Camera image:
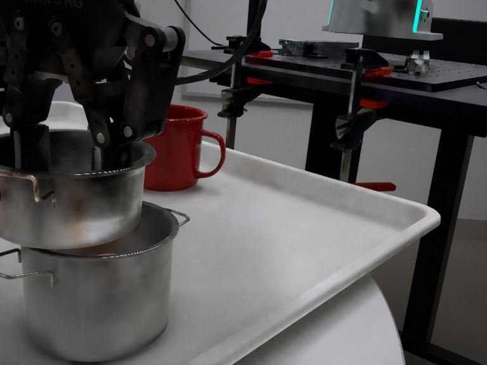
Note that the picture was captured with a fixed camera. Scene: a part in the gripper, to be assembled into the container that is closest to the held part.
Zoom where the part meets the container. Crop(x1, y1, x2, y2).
crop(0, 20, 300, 320)
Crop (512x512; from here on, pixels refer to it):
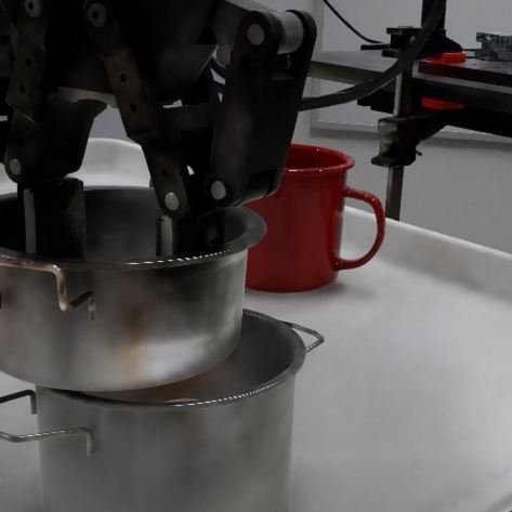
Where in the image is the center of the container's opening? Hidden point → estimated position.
(169, 346)
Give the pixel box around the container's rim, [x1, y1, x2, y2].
[34, 303, 296, 401]
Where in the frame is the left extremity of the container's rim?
(34, 350)
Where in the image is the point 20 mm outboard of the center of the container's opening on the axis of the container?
(169, 293)
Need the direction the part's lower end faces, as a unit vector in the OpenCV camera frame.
[-0.08, 0.95, 0.30]
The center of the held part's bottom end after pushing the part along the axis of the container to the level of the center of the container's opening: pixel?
(114, 348)
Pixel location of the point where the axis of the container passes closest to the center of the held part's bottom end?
(169, 341)
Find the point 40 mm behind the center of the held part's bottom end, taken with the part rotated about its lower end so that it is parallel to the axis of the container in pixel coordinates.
(112, 233)
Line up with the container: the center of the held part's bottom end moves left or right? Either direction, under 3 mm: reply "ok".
Right
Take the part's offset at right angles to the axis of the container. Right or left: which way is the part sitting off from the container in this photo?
left
